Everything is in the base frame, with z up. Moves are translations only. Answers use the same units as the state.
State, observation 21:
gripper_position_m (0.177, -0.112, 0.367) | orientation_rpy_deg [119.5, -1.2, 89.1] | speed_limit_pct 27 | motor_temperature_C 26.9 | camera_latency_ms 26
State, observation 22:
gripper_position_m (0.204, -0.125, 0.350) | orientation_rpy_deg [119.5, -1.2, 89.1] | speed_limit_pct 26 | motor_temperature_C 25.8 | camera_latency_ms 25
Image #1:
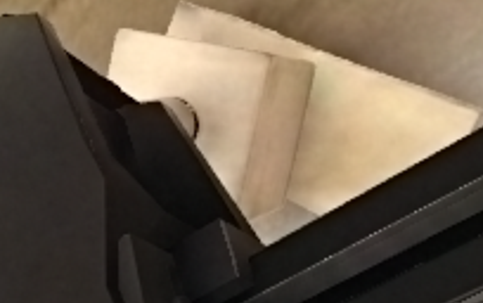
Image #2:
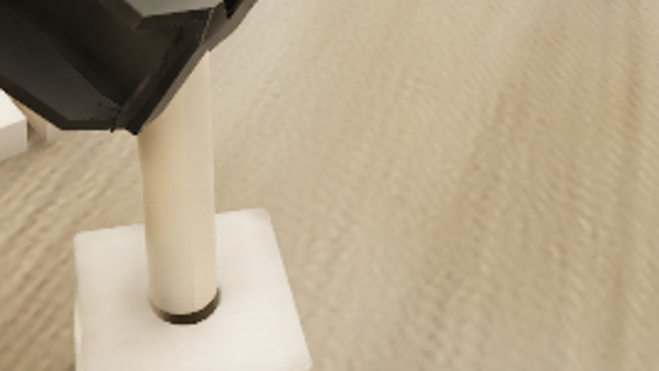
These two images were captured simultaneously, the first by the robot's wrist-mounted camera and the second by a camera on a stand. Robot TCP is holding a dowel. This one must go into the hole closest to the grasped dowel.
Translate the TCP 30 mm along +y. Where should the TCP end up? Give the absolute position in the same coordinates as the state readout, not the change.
(0.204, -0.095, 0.350)

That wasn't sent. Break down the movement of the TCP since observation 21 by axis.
(0.027, -0.013, -0.017)

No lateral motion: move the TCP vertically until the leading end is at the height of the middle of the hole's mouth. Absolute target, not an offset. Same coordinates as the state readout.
(0.204, -0.125, 0.348)
